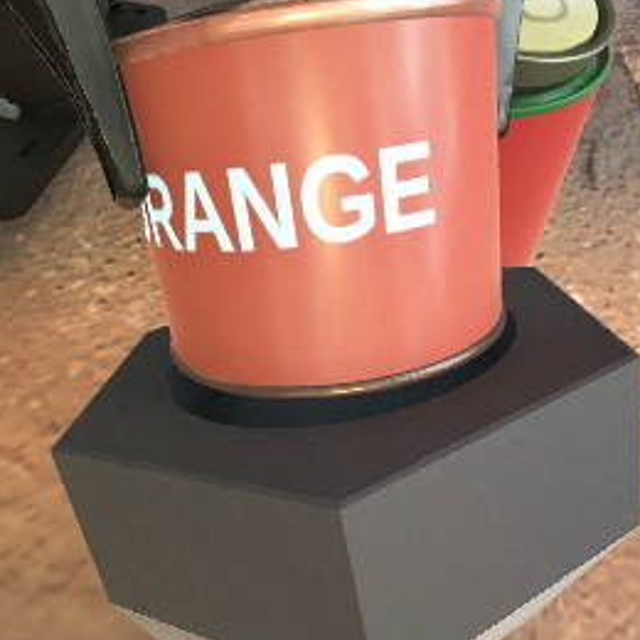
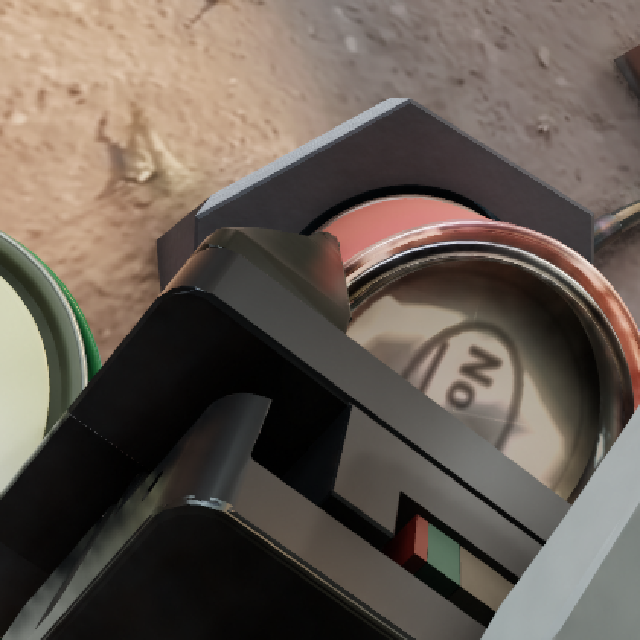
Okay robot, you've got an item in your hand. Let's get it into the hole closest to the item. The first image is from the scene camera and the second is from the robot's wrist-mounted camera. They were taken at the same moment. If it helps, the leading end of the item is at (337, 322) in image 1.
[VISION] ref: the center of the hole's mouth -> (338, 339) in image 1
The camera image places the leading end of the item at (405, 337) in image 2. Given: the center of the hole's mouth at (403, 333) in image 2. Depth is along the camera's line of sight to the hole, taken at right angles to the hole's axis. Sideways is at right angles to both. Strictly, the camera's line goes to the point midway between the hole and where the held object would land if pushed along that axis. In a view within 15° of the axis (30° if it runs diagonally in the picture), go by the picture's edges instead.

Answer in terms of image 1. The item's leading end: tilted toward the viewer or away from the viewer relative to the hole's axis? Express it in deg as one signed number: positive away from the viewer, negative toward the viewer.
+1

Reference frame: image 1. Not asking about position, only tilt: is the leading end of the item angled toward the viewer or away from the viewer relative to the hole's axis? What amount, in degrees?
Away, 1 deg
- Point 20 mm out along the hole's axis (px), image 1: (323, 260)
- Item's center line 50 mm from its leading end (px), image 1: (310, 104)
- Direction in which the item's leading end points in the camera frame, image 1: [0.11, 0.92, 0.38]
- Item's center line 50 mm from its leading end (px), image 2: (442, 406)
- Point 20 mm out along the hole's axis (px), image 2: (416, 359)
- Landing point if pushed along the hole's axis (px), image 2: (402, 331)
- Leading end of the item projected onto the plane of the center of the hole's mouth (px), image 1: (340, 339)

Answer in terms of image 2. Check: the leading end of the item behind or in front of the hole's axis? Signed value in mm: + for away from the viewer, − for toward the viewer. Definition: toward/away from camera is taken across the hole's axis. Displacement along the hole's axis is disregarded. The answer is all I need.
0

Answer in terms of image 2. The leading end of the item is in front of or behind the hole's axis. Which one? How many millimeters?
0 mm
